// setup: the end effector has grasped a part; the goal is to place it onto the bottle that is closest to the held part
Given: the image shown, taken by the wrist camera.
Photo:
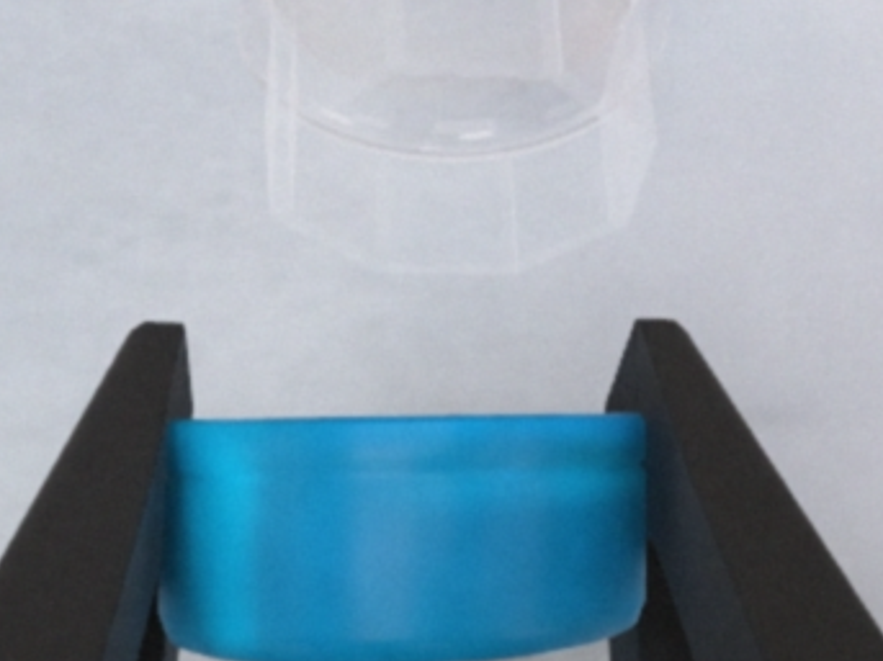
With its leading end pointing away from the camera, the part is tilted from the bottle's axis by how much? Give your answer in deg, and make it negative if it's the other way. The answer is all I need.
-24
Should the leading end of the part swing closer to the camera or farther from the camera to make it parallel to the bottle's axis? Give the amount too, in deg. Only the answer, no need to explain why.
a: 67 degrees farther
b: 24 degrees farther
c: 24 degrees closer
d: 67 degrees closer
b
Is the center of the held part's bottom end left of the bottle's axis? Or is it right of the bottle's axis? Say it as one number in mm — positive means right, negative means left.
-3.7
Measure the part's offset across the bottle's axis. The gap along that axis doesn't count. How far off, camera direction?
10.7 mm too far from the camera.
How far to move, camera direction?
10.7 mm toward the camera.
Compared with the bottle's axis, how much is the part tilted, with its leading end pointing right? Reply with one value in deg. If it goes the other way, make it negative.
1
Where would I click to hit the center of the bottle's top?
(460, 179)
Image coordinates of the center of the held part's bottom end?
(409, 416)
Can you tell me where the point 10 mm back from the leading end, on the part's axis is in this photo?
(408, 564)
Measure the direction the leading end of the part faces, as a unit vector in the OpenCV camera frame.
[-0.02, -0.99, 0.14]
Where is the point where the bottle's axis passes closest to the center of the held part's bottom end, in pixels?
(464, 345)
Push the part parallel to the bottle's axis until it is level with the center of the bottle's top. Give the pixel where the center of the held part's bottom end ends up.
(409, 261)
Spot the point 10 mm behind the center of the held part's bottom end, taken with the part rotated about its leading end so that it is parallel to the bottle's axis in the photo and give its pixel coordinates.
(410, 557)
